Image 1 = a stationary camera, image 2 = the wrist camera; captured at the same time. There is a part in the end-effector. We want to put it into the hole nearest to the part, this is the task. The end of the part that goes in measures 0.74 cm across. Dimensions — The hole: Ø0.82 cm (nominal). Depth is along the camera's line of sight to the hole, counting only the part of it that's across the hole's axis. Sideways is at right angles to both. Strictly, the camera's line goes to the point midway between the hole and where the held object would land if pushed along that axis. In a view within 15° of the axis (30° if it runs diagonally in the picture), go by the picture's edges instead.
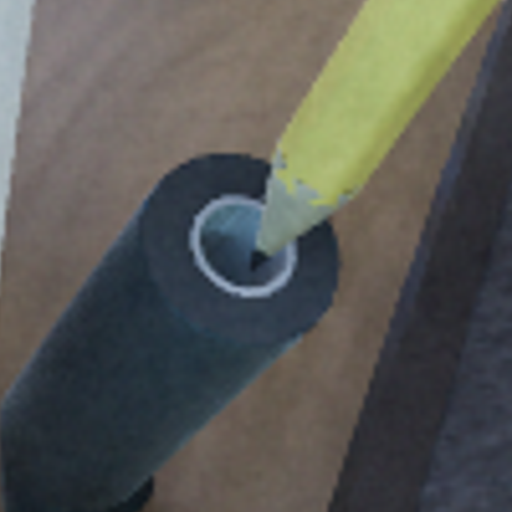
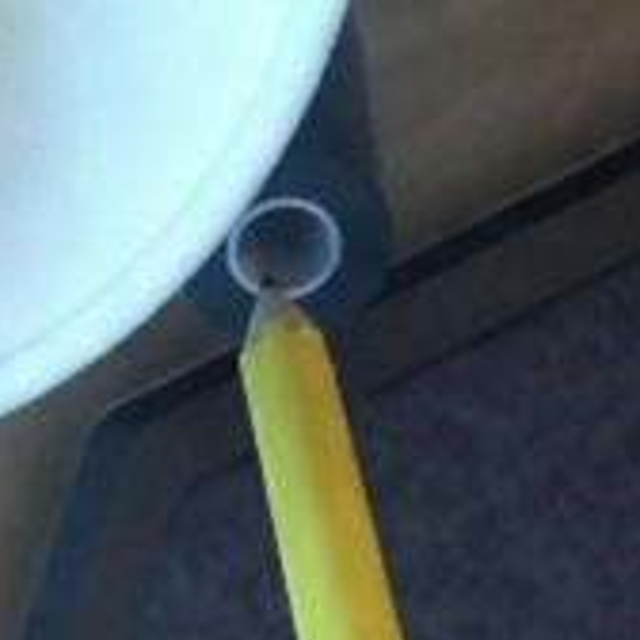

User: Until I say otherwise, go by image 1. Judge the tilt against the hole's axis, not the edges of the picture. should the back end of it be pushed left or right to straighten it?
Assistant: right
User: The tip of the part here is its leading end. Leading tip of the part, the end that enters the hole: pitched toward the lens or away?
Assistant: Toward the lens
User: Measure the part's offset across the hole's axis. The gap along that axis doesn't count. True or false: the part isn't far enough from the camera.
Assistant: True
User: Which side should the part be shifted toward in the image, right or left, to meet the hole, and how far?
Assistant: Left, 1.9 mm
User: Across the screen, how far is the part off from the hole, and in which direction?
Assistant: 1.9 mm to the right
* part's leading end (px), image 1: (252, 268)
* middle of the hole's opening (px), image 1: (243, 245)
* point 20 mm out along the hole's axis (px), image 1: (341, 140)
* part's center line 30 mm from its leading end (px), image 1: (388, 63)
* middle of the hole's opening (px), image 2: (283, 249)
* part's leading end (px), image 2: (265, 277)
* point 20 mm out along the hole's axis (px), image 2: (299, 380)
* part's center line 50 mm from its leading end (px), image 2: (333, 568)
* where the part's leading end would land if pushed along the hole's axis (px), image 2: (264, 271)
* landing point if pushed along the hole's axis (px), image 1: (248, 272)
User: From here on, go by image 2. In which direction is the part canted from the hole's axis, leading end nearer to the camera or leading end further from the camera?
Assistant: further
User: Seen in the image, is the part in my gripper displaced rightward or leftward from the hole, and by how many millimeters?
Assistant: Leftward, 1.8 mm
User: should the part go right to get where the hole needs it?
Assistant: yes
